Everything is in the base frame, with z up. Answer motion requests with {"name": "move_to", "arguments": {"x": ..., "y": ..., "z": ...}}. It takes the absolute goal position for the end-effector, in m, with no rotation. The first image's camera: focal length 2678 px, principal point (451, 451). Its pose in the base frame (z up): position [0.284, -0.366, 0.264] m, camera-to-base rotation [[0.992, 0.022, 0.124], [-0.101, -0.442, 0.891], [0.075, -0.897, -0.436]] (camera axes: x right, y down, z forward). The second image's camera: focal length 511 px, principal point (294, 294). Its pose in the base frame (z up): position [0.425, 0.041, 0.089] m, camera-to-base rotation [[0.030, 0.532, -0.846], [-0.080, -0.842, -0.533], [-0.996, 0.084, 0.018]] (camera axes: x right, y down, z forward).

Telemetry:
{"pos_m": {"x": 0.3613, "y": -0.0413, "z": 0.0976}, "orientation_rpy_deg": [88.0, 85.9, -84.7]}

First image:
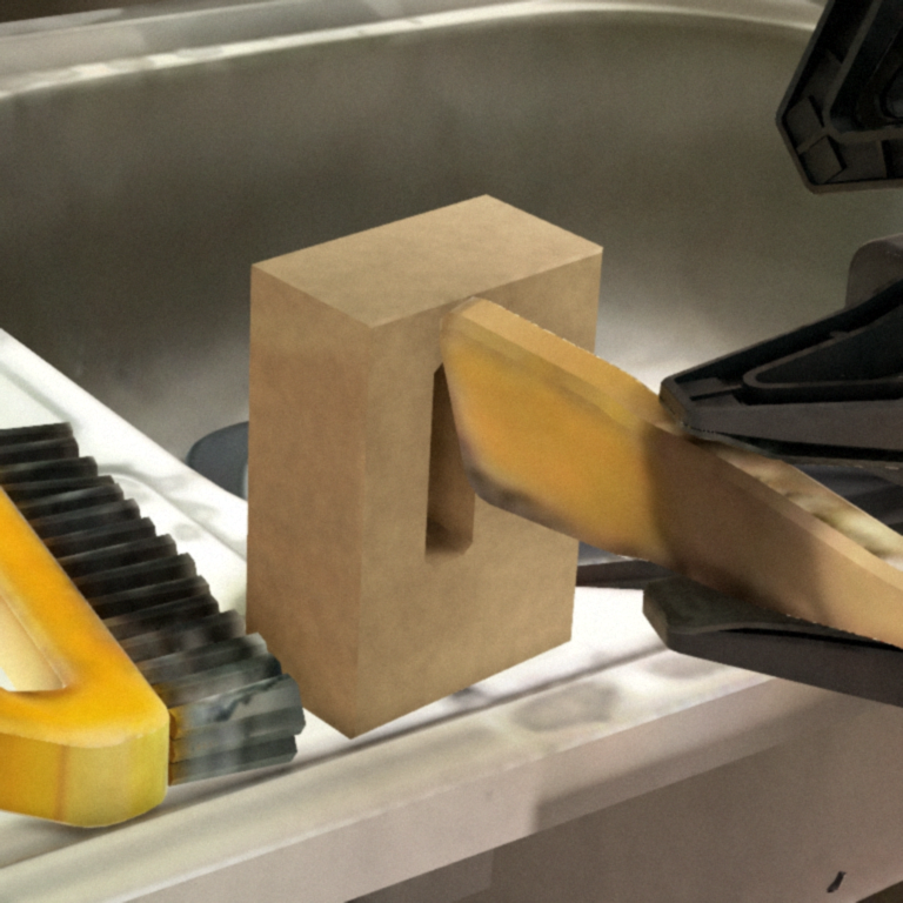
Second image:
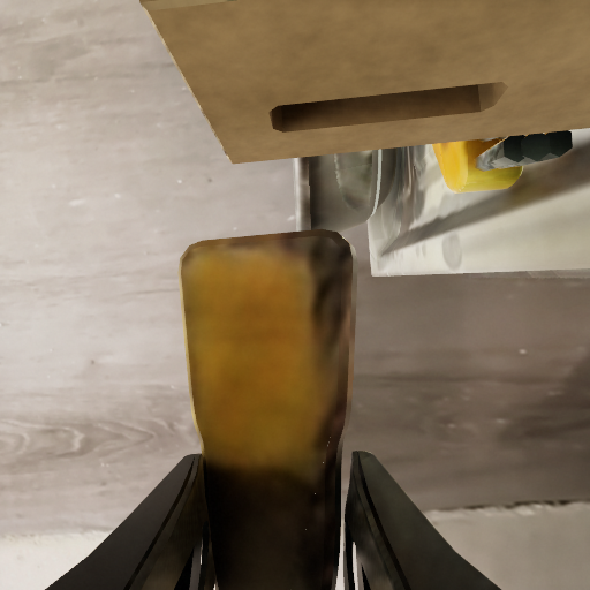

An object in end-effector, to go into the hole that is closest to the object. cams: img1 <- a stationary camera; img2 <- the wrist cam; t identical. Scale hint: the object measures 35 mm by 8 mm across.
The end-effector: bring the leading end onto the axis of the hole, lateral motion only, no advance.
{"name": "move_to", "arguments": {"x": 0.3735, "y": -0.0322, "z": 0.0750}}
